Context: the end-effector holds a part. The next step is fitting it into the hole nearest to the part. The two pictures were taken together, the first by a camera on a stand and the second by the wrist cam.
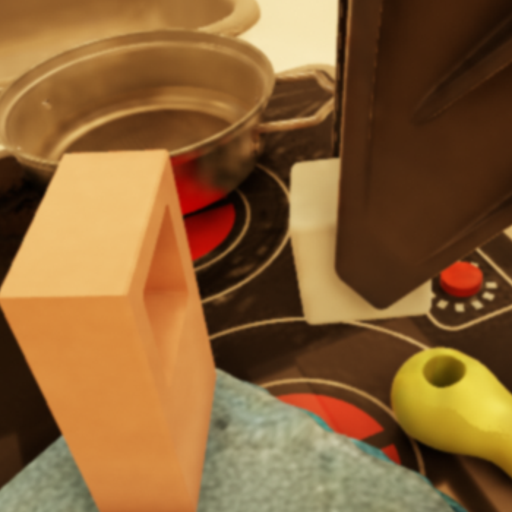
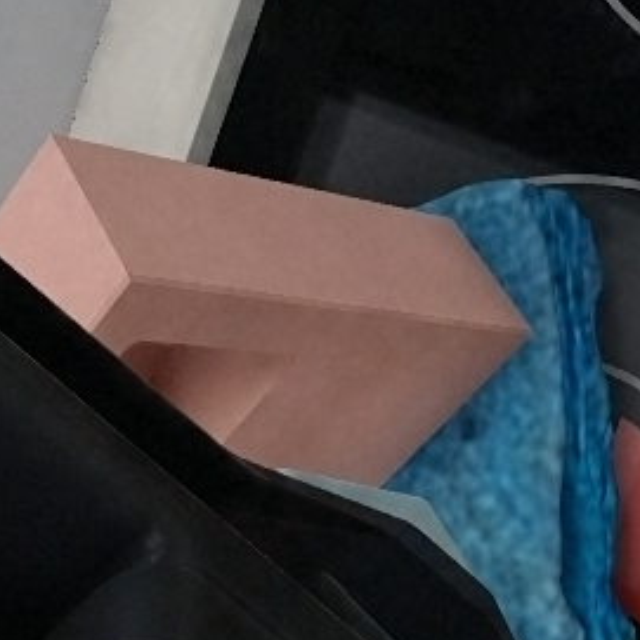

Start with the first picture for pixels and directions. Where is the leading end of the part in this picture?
(297, 242)

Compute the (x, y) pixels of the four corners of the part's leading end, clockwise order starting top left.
(290, 160), (305, 255), (305, 328), (287, 227)

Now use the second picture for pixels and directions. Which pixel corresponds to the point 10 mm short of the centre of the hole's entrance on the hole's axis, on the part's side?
(192, 495)

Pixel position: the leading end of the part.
(276, 554)

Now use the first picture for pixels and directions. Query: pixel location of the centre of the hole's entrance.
(168, 295)

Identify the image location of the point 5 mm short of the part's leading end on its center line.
(323, 240)

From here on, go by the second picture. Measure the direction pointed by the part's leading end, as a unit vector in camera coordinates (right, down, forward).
[-0.37, -0.71, 0.60]

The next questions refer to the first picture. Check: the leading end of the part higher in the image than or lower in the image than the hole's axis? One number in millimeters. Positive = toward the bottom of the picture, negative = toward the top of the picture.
-9

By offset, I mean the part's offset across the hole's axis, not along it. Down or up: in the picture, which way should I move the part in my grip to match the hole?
down

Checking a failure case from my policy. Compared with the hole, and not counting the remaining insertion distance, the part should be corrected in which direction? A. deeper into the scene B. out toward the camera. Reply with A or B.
B

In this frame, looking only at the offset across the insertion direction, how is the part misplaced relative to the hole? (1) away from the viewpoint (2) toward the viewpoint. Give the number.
1

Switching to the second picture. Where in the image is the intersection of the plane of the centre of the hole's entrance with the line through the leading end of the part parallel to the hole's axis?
(174, 367)

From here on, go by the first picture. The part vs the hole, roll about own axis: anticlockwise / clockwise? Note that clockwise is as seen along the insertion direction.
clockwise

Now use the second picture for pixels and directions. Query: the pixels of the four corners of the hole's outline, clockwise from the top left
(133, 338), (300, 355), (173, 498), (8, 496)

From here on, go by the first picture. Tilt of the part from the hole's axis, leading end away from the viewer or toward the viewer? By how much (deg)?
away, 1°

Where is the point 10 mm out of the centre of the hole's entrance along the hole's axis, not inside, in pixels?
(220, 294)

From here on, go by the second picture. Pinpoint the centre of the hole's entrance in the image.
(155, 425)

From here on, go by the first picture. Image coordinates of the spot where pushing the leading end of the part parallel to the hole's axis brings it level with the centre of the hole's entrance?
(172, 246)
